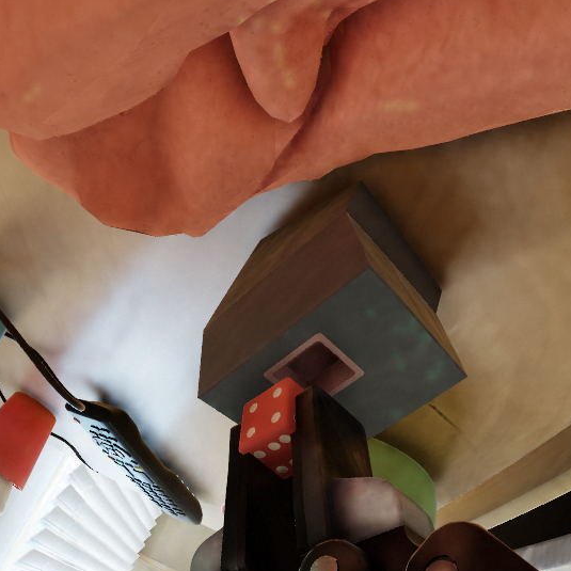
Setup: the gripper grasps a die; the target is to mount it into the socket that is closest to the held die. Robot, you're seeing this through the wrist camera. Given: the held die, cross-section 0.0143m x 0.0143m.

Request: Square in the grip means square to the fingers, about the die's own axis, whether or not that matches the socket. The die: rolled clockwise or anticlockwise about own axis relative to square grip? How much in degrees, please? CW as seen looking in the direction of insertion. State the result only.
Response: 4° anticlockwise
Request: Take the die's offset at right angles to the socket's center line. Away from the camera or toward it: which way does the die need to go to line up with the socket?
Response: toward
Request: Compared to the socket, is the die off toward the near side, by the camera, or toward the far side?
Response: Toward the far side, 1.1 mm.
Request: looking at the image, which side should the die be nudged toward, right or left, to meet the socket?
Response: right
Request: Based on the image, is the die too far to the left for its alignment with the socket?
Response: Yes
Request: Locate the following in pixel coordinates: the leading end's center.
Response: (285, 406)
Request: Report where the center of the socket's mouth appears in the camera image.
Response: (314, 374)
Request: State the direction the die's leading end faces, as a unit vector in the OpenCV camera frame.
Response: [0.05, -0.66, 0.75]
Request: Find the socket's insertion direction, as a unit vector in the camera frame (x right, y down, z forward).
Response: [-0.05, -0.65, 0.76]
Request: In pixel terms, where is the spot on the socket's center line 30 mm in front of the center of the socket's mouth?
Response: (331, 473)
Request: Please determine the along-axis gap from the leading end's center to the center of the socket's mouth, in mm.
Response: 8.6
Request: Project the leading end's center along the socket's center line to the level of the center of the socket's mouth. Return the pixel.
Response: (283, 381)
